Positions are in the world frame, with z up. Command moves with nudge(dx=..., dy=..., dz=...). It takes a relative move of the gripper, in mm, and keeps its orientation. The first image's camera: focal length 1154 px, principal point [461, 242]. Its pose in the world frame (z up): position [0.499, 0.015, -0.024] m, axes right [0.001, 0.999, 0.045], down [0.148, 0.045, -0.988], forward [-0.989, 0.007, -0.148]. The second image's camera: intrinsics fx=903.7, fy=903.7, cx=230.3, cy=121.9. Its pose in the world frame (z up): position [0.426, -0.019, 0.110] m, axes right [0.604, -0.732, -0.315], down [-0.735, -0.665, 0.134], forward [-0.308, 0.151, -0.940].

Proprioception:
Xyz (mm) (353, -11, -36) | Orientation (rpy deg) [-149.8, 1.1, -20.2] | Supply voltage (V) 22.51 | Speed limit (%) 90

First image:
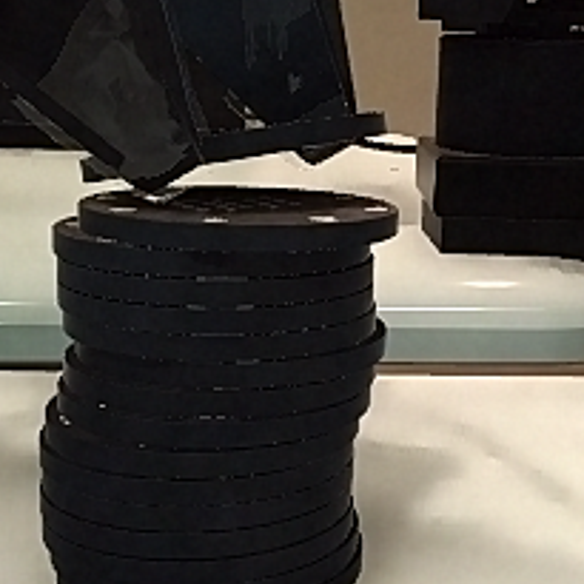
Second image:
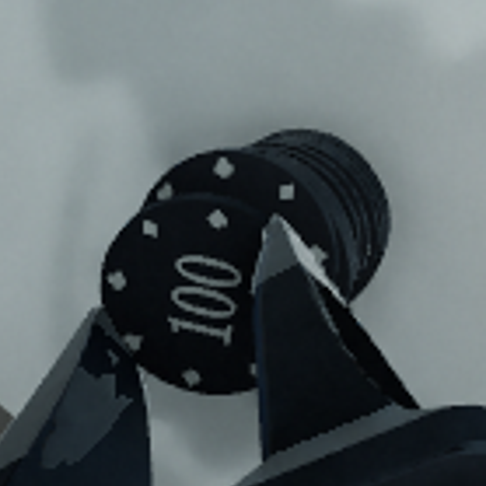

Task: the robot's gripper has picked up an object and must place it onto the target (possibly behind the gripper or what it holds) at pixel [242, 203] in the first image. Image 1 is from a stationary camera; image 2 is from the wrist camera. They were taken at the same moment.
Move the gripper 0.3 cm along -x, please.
nudge(dx=-3, dy=0, dz=0)
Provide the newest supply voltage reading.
22.51 V
